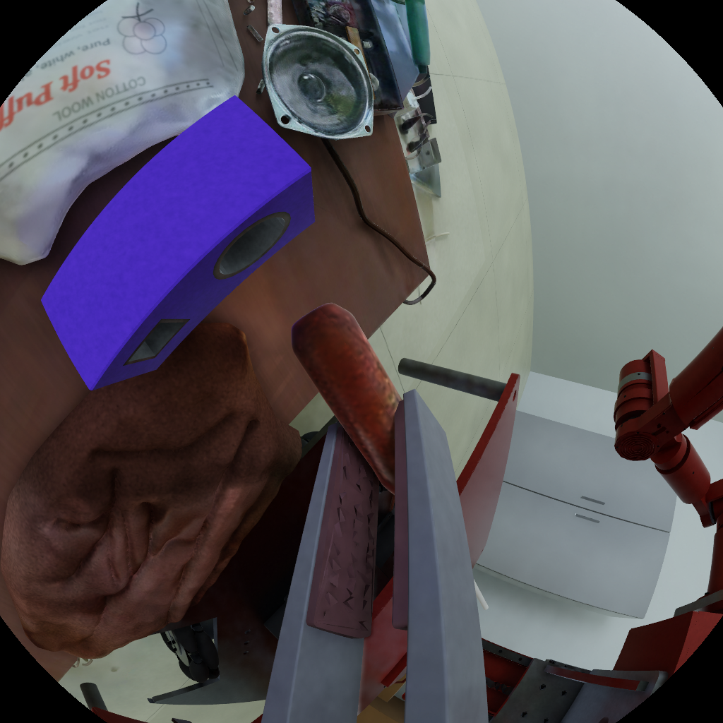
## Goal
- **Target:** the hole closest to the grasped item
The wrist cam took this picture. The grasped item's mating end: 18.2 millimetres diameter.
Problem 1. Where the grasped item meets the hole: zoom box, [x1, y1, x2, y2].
[170, 180, 490, 500]
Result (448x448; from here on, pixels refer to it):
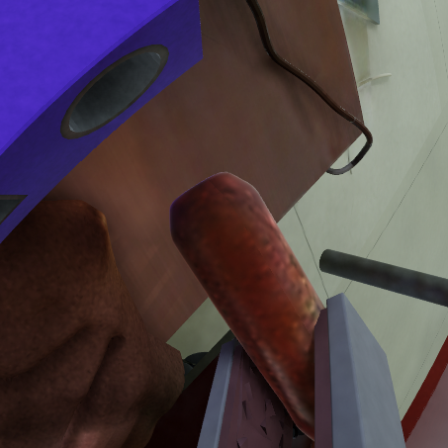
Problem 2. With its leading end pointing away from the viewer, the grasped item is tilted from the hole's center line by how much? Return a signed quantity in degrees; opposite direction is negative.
1
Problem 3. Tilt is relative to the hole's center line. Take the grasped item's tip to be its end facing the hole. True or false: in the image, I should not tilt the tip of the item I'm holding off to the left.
False
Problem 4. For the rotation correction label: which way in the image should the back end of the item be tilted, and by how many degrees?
Right, 9°
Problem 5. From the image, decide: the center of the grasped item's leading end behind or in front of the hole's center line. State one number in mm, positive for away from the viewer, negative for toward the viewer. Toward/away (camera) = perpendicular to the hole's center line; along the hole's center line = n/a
1.6
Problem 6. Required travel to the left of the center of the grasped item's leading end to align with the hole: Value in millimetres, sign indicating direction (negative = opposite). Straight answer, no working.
0.4
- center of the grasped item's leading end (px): (196, 186)
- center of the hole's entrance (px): (115, 93)
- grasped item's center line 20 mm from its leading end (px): (251, 277)
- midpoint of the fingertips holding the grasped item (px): (304, 354)
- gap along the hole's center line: 23.4 mm
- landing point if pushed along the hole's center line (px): (119, 93)
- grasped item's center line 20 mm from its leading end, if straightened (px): (265, 267)
